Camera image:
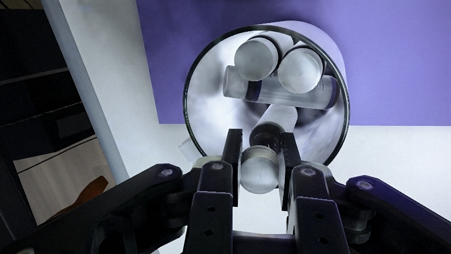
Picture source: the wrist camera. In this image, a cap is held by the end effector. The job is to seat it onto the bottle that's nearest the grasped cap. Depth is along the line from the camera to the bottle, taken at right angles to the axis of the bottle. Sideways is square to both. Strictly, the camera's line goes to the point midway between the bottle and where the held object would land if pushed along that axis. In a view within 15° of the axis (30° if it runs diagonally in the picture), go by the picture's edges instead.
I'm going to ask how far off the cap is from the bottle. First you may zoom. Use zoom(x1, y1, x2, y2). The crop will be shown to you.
zoom(200, 100, 300, 200)
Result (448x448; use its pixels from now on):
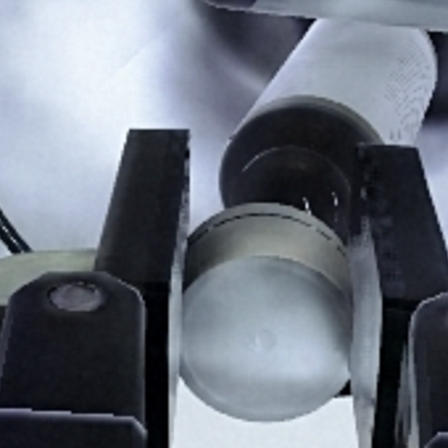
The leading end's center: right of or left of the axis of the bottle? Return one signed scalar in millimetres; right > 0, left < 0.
1.5
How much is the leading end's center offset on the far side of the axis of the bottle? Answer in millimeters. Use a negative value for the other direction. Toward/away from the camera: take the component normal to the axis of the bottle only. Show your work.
Leading end at x=262, y=285, bottle at x=286, y=215
Gap along the axis ≈ 21.3 mm
Pushed straight on, it lands at x=300, y=214
Its miss has a component of 7.1 px closer to the camera
Scale that way ≈ 6.76 px/mm
Offset = 7.1 / 6.76 = 1.1 mm
So: -1.1
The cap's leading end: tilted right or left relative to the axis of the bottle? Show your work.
Leading end at x=262, y=285
10 mm back along its center line: x=263, y=326
If it were straight, that would be at x=242, y=325
The difference has a component of 19.7 px right
At about 9.11 px/mm, that's 19.7 / 9.11 = 2.2 mm
Its back end leans asin(2.2 / 10) = 13° that way, so its leading end points left
So: left
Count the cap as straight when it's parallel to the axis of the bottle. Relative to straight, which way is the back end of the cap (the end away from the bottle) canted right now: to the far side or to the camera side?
Camera side
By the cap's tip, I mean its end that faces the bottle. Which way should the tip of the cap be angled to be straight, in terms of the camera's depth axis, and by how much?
Toward the camera, 6°
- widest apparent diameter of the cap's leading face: 184 px
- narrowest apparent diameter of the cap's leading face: 163 px
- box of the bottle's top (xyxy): [227, 158, 347, 270]
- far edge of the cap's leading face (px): x=225, y=358
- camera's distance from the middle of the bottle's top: 17.9 cm
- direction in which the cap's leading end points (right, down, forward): [0.10, -0.35, 0.93]
